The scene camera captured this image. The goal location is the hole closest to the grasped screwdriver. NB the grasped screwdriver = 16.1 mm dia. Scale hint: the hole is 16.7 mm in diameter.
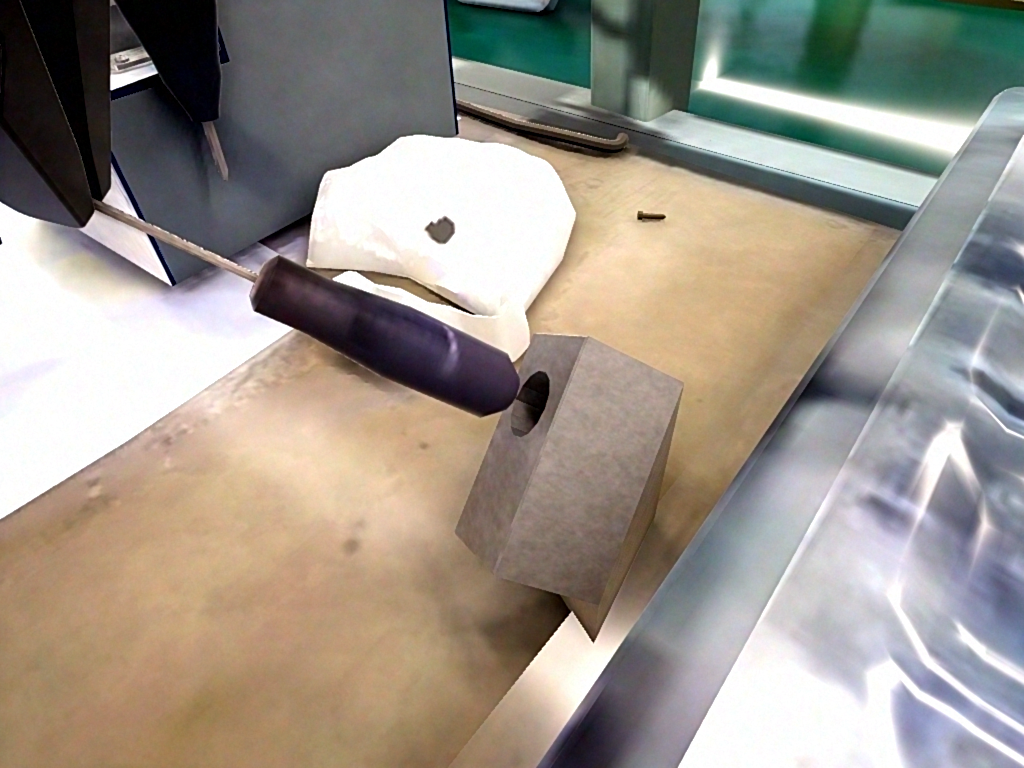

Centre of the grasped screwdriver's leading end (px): (507, 392)
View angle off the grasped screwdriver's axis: 64°
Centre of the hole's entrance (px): (529, 403)
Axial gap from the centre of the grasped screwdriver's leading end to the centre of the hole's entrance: 6 mm
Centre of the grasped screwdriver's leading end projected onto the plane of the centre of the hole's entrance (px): (530, 401)

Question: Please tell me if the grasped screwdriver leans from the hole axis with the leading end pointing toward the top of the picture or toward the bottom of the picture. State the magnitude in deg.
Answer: Down, 1°

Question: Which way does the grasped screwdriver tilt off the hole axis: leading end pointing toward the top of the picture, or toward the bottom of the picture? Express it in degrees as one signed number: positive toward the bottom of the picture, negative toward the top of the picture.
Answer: +1

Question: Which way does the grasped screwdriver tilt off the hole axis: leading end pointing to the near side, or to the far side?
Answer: Far side

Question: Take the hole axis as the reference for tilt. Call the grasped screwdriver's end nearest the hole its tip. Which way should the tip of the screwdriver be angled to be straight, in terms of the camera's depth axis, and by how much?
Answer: Toward the camera, 3°
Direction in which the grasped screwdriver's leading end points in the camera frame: [0.81, 0.37, 0.44]
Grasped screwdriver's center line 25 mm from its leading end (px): (410, 348)
